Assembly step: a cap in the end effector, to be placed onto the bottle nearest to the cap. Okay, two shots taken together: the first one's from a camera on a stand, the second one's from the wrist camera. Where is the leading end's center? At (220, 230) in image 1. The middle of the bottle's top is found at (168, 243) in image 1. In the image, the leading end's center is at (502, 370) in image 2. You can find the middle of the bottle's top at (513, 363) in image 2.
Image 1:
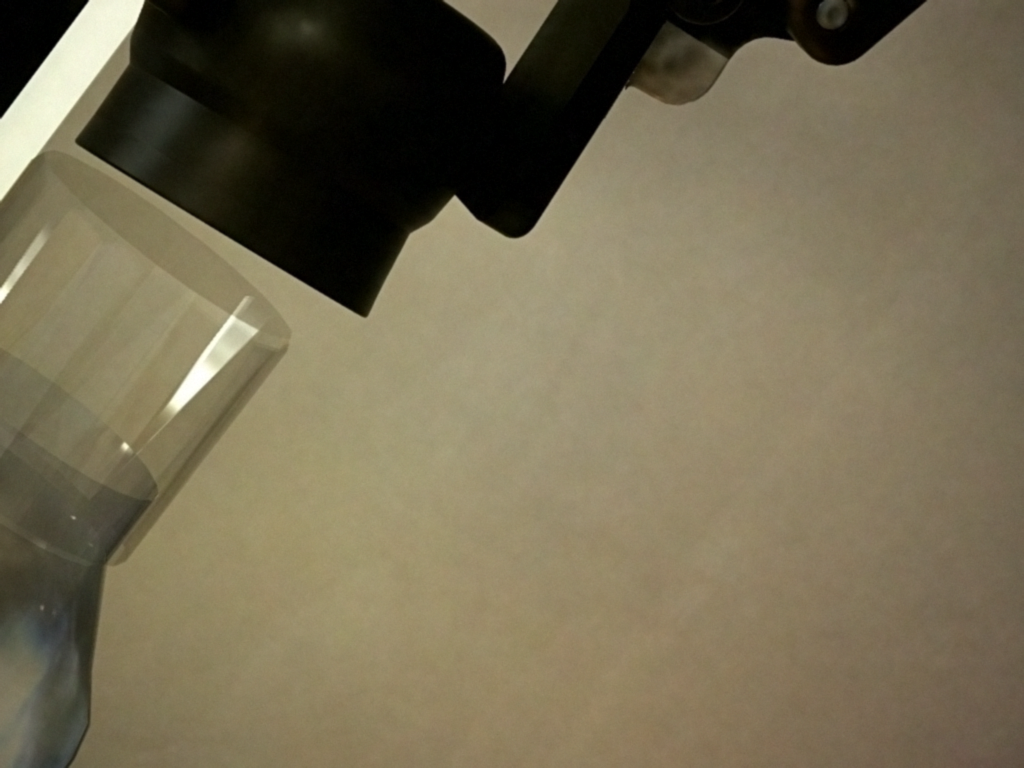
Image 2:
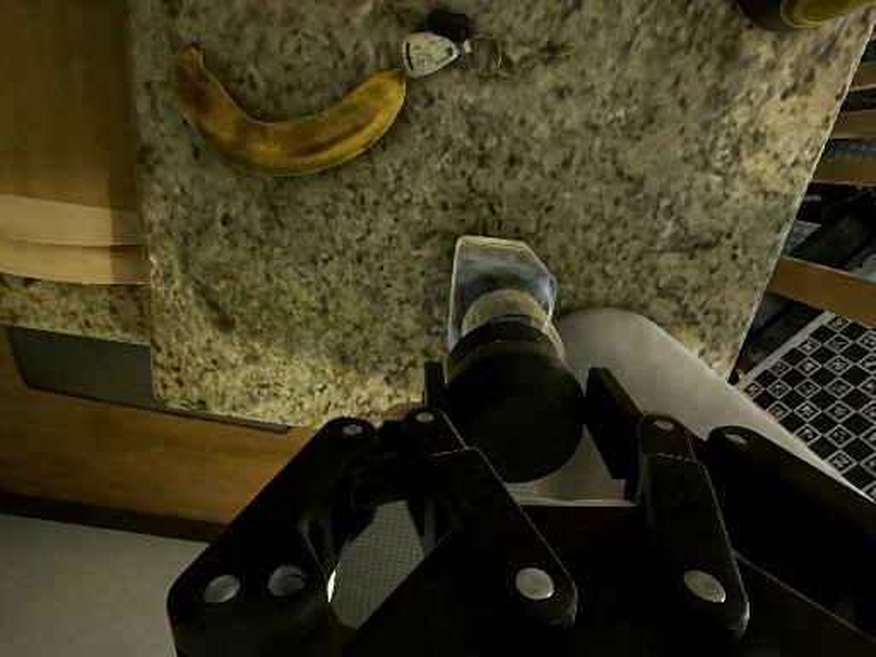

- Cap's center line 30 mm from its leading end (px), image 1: (331, 47)
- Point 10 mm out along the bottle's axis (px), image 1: (211, 186)
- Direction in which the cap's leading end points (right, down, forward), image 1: [-0.52, 0.86, 0.00]
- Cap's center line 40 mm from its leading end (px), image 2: (517, 436)
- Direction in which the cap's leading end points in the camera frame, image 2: [-0.01, -0.49, 0.87]
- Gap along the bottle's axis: 5.4 mm
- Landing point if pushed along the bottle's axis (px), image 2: (501, 364)
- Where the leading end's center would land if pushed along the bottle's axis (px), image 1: (197, 261)
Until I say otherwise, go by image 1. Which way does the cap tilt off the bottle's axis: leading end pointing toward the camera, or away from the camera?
Toward
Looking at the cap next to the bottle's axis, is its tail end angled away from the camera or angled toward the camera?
Away
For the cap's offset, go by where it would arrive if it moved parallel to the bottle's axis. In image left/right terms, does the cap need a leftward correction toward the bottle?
Yes
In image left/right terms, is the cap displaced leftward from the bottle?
No
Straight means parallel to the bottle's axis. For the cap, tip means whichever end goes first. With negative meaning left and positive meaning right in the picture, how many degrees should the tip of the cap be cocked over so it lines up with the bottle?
-6°
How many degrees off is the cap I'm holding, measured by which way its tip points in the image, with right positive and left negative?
6°
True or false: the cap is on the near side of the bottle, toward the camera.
False
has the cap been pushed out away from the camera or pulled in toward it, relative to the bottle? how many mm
pushed out away from the camera, 2.8 mm
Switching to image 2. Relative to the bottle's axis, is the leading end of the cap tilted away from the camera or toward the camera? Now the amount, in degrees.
Toward, 10°
